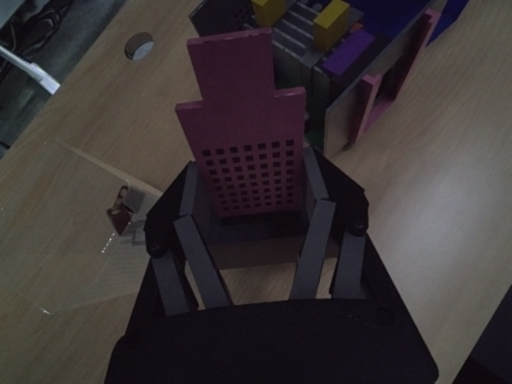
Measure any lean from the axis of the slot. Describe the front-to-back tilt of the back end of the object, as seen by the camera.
Leaning toward the camera

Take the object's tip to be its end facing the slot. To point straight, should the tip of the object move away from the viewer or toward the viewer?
toward
